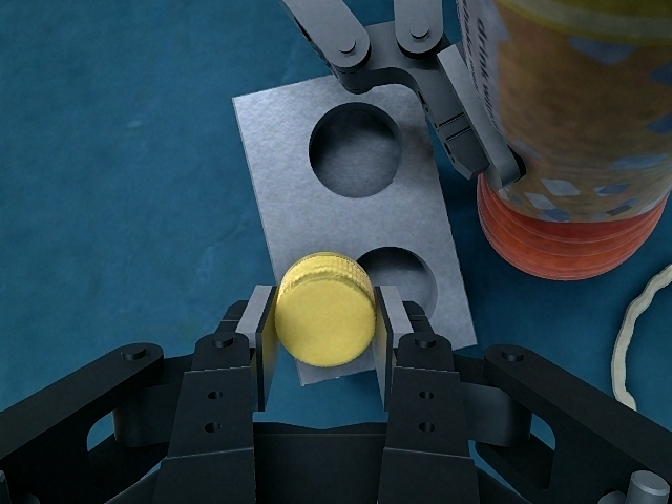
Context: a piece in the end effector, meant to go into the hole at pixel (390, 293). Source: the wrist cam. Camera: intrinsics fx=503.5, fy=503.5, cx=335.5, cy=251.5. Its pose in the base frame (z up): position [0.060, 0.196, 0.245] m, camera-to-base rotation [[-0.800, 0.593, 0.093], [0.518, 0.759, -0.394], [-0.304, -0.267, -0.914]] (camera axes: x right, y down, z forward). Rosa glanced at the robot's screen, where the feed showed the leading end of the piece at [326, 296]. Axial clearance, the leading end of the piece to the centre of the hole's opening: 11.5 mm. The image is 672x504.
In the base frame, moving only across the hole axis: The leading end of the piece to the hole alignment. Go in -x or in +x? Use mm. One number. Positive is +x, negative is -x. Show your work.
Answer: Move right ≈ 22.2 mm, along [-0.80, 0.51, -0.31]
Move down in the image ≈ 0.3 mm, along [0.60, 0.75, -0.29]
x: 22.2 × -0.8 + 0.3 × 0.6 = -17.6 mm
=> -17.6

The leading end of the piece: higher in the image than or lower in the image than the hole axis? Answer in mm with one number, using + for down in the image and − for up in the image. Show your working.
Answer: Leading end at [326, 296], hole at [390, 293]
Gap along the axis ≈ 11.5 mm
Pushed straight in, it lands at [326, 293]
Its miss has a component of 0.9 px up in the image
Scale that way ≈ 2.86 px/mm
Offset = 0.9 / 2.86 = 0.3 mm
=> -0.3

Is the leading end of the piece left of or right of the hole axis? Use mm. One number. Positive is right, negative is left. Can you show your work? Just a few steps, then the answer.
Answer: Leading end at [326, 296], hole at [390, 293]
Gap along the axis ≈ 11.5 mm
Pushed straight in, it lands at [326, 293]
Its miss has a component of 63.6 px left
Scale that way ≈ 2.86 px/mm
Offset = 63.6 / 2.86 = 22.2 mm
=> -22.2

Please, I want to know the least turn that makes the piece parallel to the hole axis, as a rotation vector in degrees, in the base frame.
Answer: [12, -8, 5]

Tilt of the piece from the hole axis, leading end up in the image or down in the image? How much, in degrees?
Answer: Up, 15°

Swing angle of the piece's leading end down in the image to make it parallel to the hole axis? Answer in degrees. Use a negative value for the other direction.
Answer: 15

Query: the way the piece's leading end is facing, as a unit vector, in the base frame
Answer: [-0.07, -0.60, -0.80]

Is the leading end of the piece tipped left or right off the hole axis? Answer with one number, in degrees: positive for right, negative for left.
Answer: 0

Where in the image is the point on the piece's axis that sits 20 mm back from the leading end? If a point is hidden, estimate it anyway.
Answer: [325, 322]

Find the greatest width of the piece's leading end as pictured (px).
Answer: 94 px

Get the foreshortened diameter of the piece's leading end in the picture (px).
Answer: 87 px

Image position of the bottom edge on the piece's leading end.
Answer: [326, 339]

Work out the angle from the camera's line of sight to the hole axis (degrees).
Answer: 9°

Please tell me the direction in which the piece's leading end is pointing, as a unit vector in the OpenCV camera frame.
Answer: [-0.01, -0.29, 0.96]

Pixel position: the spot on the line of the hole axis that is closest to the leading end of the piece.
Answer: [394, 297]

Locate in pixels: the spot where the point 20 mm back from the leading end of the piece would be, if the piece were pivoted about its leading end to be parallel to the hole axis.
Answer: [325, 304]

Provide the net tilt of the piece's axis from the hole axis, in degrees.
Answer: 15°
